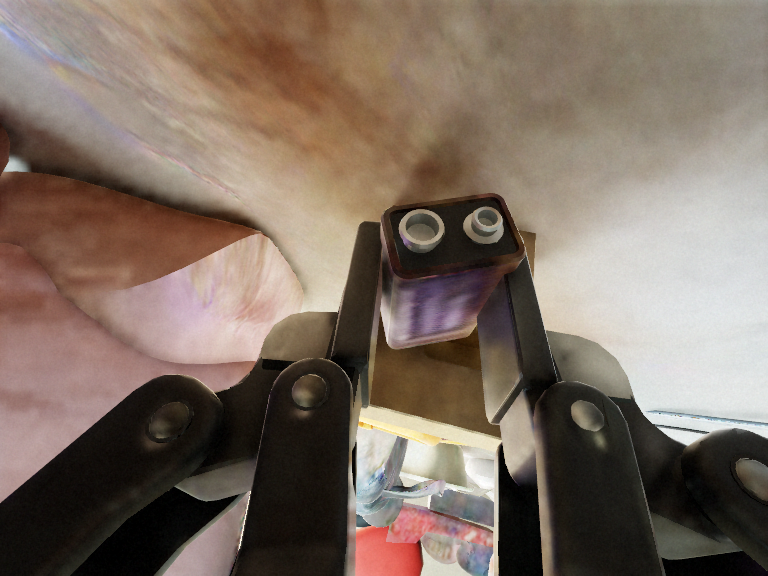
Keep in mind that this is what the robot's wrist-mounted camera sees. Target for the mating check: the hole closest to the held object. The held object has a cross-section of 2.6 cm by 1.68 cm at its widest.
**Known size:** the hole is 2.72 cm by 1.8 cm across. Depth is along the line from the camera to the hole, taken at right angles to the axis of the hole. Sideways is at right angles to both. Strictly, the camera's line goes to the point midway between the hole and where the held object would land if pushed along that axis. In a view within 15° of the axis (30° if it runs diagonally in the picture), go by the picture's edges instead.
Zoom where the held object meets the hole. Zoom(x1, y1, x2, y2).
zoom(310, 160, 610, 460)
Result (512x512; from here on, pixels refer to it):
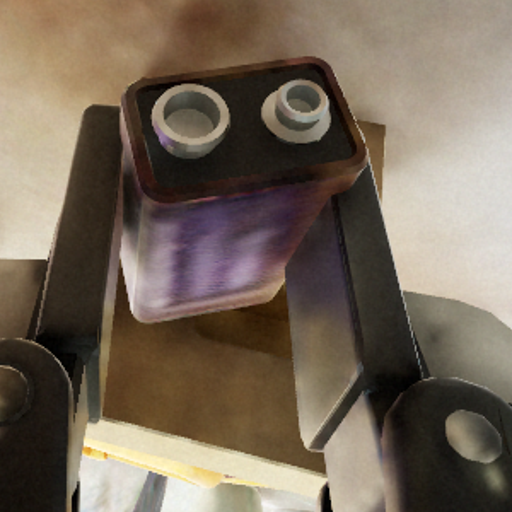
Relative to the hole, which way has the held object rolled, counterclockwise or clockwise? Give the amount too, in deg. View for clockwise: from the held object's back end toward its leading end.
Counterclockwise, 25°
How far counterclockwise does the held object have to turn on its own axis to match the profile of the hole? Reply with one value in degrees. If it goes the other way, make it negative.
-25
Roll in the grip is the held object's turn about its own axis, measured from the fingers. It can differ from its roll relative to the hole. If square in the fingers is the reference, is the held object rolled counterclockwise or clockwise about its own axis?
Counterclockwise
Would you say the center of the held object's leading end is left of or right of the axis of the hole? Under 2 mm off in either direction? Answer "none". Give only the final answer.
Left
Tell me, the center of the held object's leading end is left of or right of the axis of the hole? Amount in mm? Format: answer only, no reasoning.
Left, 14.8 mm
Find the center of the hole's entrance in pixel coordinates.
x=266, y=308
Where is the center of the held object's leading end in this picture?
x=196, y=270
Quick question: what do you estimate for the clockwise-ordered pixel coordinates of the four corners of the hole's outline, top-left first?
x=207, y=252, x=339, y=282, x=331, y=369, x=190, y=335
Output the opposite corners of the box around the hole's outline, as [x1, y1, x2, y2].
[190, 252, 339, 369]
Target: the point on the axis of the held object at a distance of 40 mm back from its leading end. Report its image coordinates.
x=235, y=146
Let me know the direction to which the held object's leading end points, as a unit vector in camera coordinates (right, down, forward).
[-0.01, 0.45, 0.89]
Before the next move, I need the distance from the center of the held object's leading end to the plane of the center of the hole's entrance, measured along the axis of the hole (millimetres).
13.9 mm
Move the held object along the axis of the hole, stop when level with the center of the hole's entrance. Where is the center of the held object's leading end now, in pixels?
x=188, y=296
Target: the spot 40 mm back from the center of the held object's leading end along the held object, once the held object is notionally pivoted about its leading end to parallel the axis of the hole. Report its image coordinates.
x=234, y=142
